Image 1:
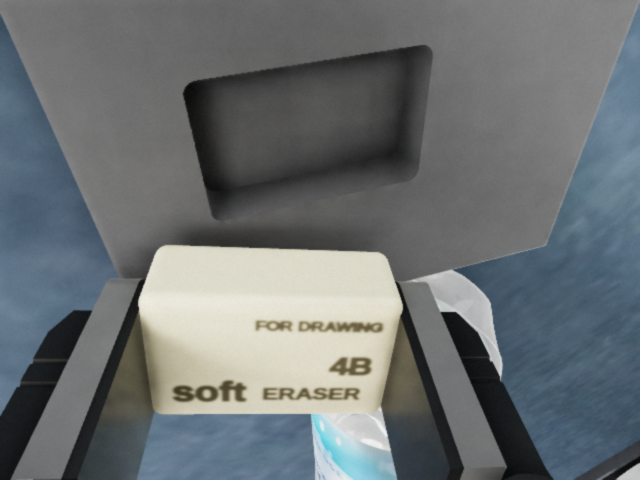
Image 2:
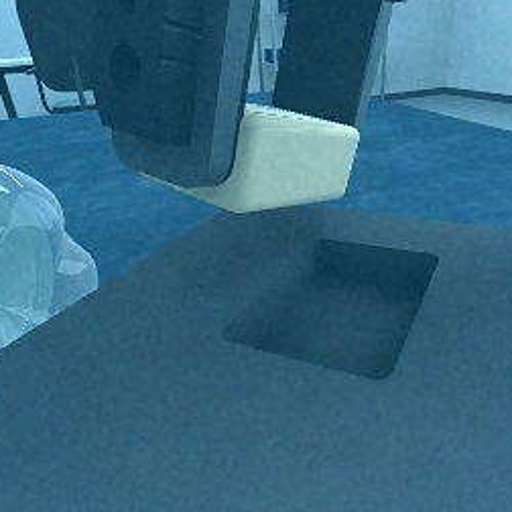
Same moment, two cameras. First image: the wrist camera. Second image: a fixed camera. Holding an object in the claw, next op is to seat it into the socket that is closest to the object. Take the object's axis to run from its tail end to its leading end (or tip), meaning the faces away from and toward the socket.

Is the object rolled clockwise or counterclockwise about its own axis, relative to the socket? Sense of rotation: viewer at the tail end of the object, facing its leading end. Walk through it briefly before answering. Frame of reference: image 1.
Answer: Across its leading end, its midline runs from x=162, y=300 to x=376, y=304
Matched to the socket, that would run from x=165, y=313 to x=377, y=291
So it's rolled about 9° clockwise
=> Clockwise
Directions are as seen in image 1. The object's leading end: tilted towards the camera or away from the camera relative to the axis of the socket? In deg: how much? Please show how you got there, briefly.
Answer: Leading end at x=272, y=302
10 mm back along its center line: x=271, y=339
If it were straight, that would be at x=285, y=344
The difference has a component of 7.9 px towards the camera
At about 3.51 px/mm, that's 7.9 / 3.51 = 2.3 mm
Its tail end leans asin(2.3 / 10) = 13° that way, so its leading end points away from the camera
=> Away, 13°
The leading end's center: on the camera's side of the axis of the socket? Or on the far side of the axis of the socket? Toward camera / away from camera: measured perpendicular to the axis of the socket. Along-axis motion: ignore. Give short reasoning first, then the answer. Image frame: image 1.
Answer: Image 1: leading end at x=272, y=302, socket at x=317, y=138
Image 2: leading end at x=250, y=189, socket at x=342, y=291
Let g be the gap along the axis, d the offset away from image 1's camera, and s the offset to the right in image 1
s ≈ -18.9 mm
In image 1 it looks 21.6 mm out along the axis: 0.57 g + 0.81 d + 0.15 s = 21.6
In image 2 it looks 21.3 mm out along the axis: 0.86 g + 0.05 d - 0.5 s = 21.3
Solving: g = 12.5 mm, d = 21.3 mm
=> Far side
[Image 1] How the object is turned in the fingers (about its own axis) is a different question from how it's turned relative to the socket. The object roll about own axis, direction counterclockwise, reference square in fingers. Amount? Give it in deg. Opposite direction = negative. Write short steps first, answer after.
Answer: Across its leading end, its midline runs from x=162, y=300 to x=376, y=304
Square in the fingers, that would run from x=163, y=302 to x=376, y=302
So it's rolled about 1° clockwise
=> -1
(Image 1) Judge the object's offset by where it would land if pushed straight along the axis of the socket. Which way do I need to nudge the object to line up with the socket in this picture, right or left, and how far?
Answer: Right, 18.9 mm
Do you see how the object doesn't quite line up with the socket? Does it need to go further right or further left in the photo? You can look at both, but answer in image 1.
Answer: It needs to go further right.
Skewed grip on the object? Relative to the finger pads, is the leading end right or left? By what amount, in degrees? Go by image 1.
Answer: 0°
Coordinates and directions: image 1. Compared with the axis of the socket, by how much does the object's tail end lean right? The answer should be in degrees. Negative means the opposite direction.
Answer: -9
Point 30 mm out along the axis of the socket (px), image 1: x=382, y=251
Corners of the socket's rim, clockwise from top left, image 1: x=180, y=83, x=434, y=42, x=417, y=179, x=213, y=223
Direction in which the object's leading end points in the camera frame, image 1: [-0.08, -0.53, 0.84]
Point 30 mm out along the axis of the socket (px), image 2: x=344, y=114
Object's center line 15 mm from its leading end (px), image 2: x=263, y=115
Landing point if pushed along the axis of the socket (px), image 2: x=255, y=243
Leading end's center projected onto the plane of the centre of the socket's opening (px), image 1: x=258, y=258
